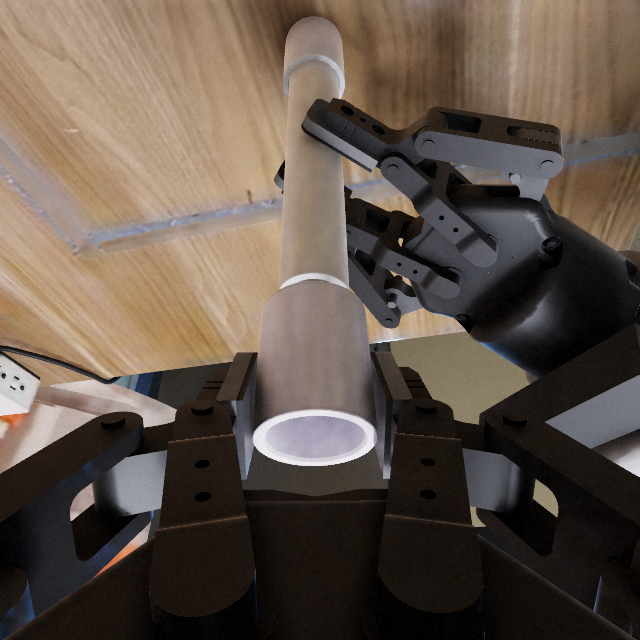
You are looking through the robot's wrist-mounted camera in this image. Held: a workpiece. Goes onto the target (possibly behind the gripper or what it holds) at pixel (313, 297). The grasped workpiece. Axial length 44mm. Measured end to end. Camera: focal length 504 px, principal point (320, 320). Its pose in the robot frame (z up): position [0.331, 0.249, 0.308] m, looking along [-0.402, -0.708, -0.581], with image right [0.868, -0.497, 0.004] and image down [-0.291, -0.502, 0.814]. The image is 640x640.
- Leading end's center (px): (313, 316)
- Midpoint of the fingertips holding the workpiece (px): (314, 388)
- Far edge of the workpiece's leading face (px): (313, 346)
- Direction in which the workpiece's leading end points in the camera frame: [-0.02, -0.78, 0.63]
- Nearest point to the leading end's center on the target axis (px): (313, 343)
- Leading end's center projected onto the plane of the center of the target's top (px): (313, 268)
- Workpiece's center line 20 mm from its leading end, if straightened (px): (313, 369)
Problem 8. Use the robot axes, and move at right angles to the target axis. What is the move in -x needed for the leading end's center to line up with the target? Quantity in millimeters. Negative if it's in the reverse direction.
8.3
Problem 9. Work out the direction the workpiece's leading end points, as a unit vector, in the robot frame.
[-0.04, -0.04, -1.00]
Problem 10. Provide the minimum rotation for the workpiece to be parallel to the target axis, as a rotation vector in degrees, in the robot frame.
[3, -3, 0]
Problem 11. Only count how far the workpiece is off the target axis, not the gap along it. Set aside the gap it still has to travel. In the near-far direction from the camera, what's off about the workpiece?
It's too near the camera.
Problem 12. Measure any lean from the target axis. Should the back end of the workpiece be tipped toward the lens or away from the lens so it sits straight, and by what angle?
Away from the lens, 3°
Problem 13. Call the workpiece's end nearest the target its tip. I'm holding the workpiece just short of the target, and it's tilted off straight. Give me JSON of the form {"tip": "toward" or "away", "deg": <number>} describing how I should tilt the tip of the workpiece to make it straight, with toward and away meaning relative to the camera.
{"tip": "toward", "deg": 3}
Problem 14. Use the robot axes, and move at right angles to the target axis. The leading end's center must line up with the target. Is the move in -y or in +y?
-y
